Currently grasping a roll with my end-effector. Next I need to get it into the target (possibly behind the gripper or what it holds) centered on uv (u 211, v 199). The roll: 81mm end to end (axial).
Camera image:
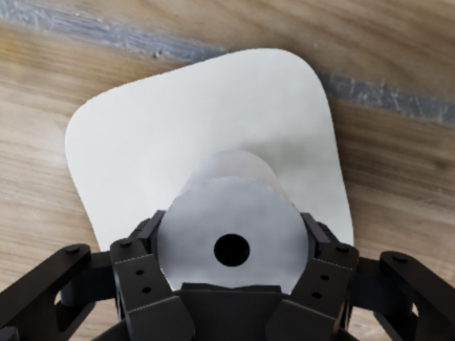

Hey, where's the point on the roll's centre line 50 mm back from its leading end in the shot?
(232, 222)
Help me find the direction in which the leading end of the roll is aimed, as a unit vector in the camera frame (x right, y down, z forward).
[0.05, -0.21, 0.98]
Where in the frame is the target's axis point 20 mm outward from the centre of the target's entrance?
(209, 207)
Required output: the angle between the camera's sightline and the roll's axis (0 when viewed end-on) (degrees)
18°
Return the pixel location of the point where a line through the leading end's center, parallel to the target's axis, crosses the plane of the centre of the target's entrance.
(232, 188)
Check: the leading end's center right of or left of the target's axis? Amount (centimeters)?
Right, 1.60 cm
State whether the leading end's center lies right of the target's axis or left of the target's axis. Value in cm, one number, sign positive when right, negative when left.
1.60
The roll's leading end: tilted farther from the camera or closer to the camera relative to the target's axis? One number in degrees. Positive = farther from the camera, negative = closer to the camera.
-2
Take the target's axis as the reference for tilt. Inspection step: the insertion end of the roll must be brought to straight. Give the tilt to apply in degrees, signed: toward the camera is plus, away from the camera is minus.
-2°
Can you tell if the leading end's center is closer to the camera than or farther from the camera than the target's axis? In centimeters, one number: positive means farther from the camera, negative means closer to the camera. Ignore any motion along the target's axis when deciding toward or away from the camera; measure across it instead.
-1.10
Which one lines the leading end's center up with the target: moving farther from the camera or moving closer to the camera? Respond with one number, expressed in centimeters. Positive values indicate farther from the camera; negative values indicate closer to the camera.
1.10
